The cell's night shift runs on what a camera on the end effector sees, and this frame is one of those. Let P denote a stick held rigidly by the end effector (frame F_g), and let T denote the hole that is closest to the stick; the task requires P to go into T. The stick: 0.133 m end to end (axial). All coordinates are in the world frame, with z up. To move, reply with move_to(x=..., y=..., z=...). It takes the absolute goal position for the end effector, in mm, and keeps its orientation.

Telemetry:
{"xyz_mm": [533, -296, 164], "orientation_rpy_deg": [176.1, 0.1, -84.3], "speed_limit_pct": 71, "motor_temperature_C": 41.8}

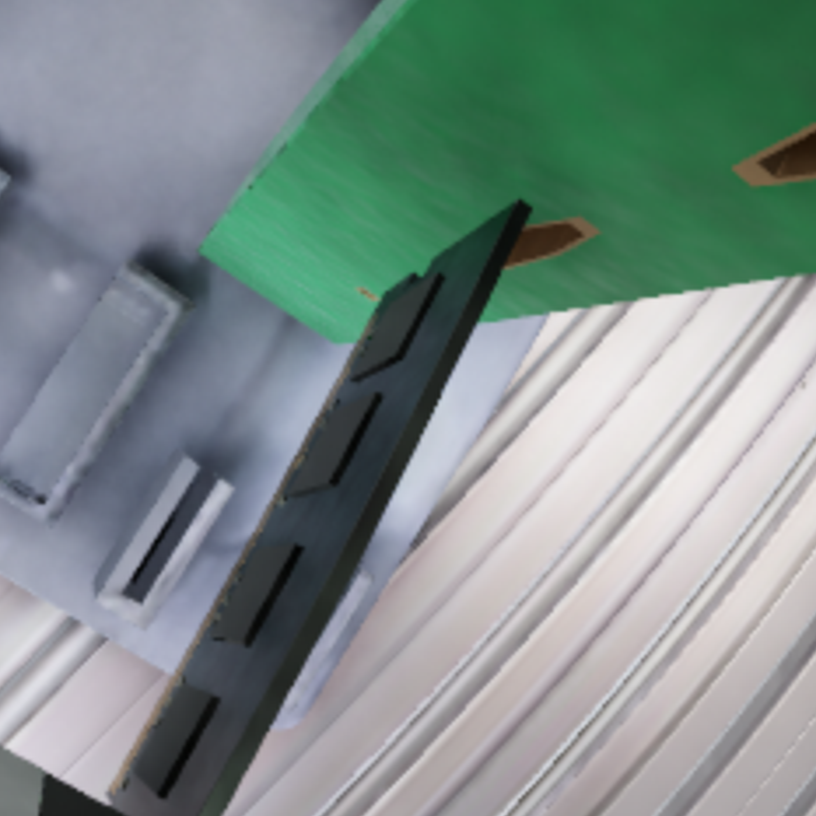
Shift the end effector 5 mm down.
move_to(x=533, y=-296, z=159)
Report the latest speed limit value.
71%
